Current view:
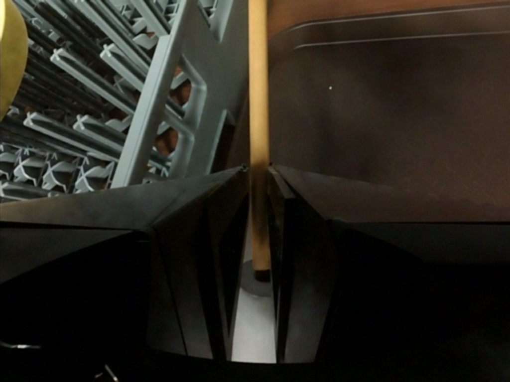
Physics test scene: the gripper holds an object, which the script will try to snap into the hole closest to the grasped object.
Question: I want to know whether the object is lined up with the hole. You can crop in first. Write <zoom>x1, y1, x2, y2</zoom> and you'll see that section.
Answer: <zoom>160, 180, 340, 360</zoom>
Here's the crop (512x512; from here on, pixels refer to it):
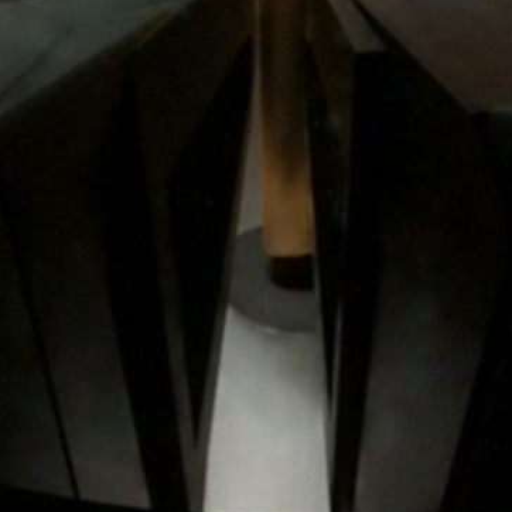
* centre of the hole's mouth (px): (298, 270)
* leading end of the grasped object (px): (287, 250)
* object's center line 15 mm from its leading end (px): (286, 145)
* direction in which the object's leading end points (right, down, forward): [0.01, 1.00, -0.03]
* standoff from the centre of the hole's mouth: 10.2 mm
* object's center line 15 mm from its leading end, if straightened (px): (293, 157)
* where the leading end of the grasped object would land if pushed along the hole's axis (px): (284, 309)
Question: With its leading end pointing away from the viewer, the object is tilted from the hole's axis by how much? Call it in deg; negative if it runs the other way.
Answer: -19
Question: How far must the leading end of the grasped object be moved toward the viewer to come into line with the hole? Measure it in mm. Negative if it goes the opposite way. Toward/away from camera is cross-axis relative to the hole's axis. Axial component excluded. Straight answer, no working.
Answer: -9.1
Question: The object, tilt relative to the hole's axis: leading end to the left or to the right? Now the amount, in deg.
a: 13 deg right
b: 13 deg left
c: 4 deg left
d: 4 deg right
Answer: d
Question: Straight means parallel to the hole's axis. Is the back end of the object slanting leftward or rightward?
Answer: It slants leftward.
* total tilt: 19 deg
